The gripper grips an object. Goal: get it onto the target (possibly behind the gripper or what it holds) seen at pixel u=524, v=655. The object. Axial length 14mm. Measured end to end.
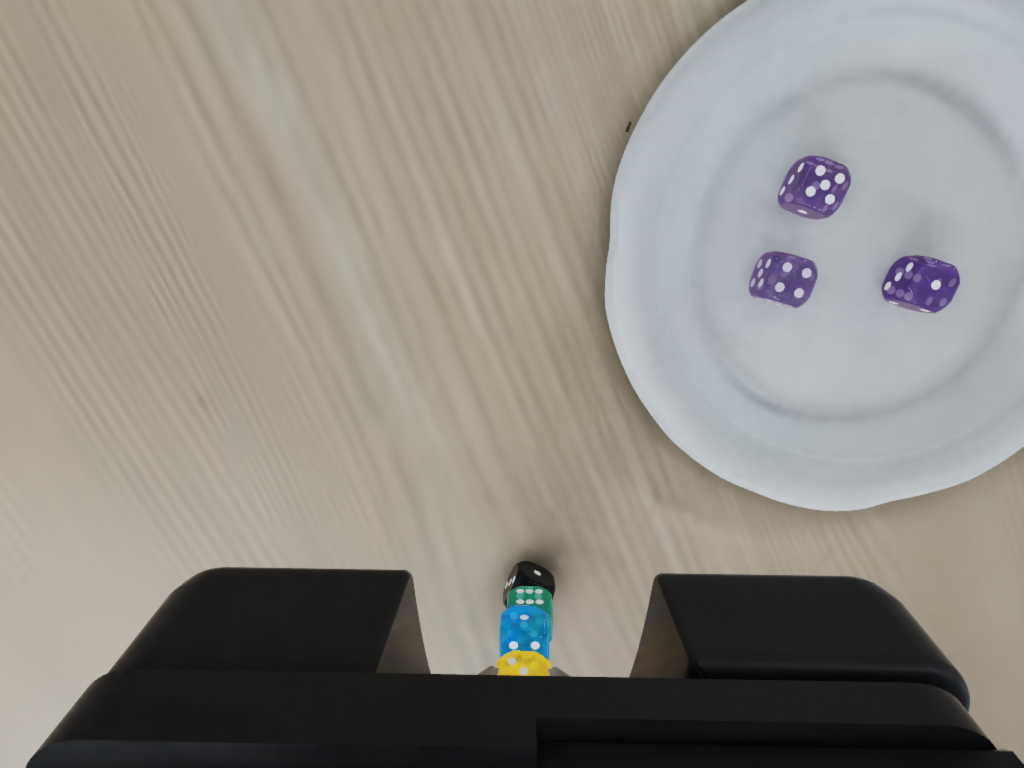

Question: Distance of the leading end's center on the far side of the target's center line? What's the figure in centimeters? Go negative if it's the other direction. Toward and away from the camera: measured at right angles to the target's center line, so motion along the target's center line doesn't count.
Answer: -0.18
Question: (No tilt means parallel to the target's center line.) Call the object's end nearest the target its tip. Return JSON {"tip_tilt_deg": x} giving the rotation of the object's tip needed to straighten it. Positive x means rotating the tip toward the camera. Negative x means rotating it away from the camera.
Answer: {"tip_tilt_deg": -12.8}
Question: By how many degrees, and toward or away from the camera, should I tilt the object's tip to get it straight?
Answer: 12.8 degrees, away from the camera.
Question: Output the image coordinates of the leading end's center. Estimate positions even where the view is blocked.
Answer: [523, 667]
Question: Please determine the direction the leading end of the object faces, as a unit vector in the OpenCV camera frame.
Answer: [0.02, -0.40, 0.91]
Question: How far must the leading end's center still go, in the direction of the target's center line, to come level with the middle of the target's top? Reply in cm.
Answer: 0.74 cm
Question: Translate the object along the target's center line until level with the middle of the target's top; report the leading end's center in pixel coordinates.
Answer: [522, 649]
